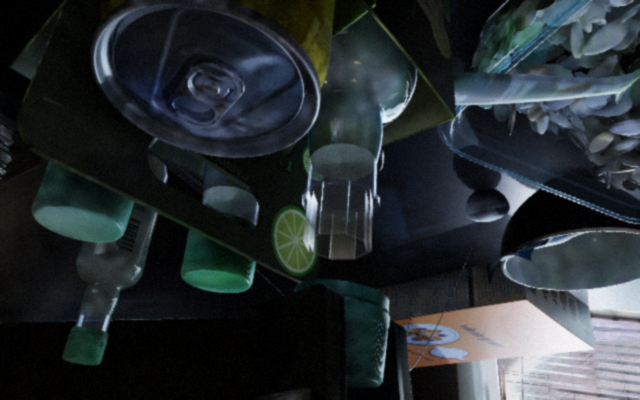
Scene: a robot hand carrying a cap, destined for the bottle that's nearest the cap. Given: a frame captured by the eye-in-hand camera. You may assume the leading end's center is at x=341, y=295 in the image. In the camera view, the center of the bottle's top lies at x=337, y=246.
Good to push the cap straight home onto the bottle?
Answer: Not yet. Tilt the cap's rear end 4° to the right and 2° nearer to the camera, pivoting on its leading end. Shift the cap 2 mm to the left and 10 mm further from the camera. Then slide it straight on.
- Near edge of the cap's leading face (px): x=342, y=280
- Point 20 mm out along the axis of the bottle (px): x=333, y=312
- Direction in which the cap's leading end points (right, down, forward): [0.15, -0.88, 0.46]
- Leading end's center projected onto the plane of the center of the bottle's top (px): x=345, y=232
